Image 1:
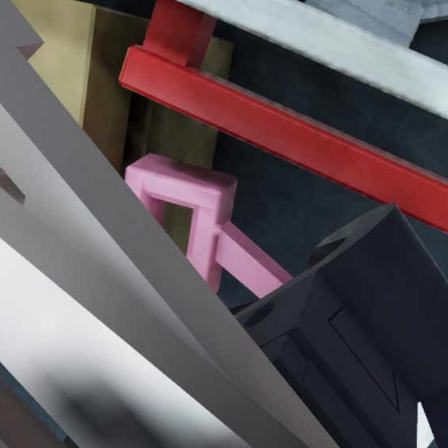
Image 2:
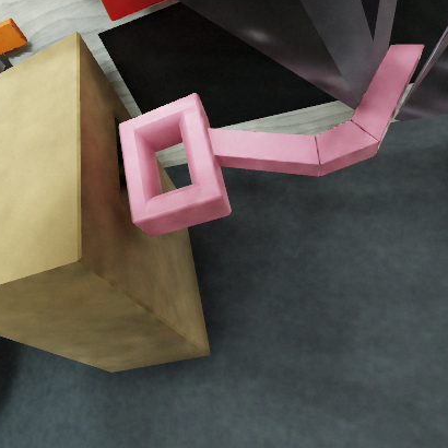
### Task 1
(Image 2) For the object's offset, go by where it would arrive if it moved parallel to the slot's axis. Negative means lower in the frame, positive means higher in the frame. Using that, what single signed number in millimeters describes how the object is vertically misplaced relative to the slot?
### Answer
-5 mm

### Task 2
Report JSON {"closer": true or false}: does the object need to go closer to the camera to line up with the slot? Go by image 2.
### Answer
{"closer": false}

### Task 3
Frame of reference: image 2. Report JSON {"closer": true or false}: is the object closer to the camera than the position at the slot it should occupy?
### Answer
{"closer": true}
